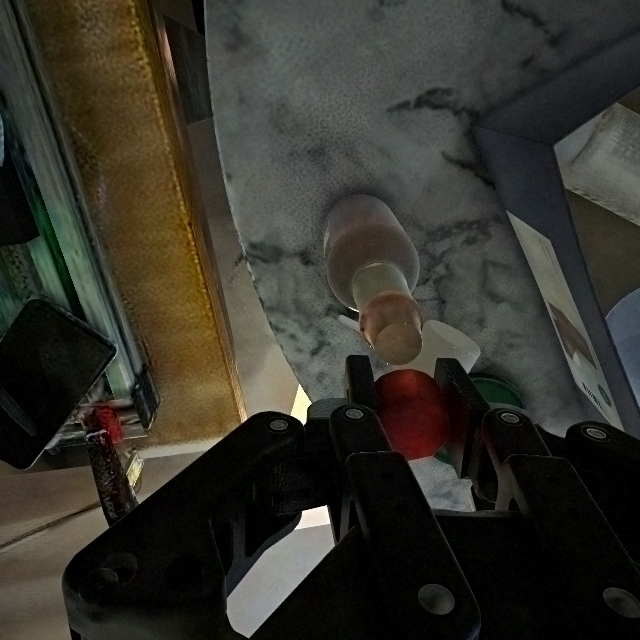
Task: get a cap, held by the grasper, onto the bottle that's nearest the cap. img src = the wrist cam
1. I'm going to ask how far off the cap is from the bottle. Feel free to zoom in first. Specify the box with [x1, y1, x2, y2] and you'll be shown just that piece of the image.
[270, 270, 450, 450]
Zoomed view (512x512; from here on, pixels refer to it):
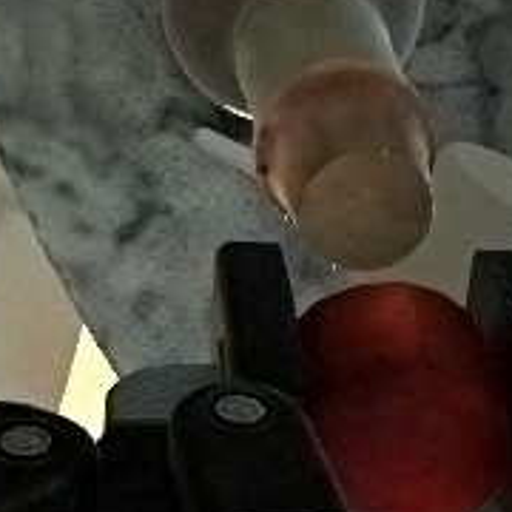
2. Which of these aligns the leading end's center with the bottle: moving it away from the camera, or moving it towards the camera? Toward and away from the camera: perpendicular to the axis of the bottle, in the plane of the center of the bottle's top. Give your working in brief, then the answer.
Leading end at [379, 370], bottle at [365, 212]
Gap along the axis ≈ 32.4 mm
Pushed straight on, it lands at [339, 234]
Its miss has a component of 13.0 px away from the camera
Scale that way ≈ 6.68 px/mm
Offset = 13.0 / 6.68 = 1.9 mm
So: towards
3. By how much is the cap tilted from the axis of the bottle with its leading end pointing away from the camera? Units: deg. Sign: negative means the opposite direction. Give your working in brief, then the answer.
If it were straight, the cap would be seen about 35° from end-on
It's seen about 41° from end-on
Its tail end leans 41 - 35 = 6° away from the camera, so its leading end points towards the camera
So: -6
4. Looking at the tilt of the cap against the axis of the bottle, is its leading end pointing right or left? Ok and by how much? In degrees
right, 3°
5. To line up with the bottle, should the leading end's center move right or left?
right
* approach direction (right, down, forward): [-0.01, -0.41, 0.91]
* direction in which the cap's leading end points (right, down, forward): [0.00, -0.51, 0.86]
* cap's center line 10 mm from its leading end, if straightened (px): [394, 423]
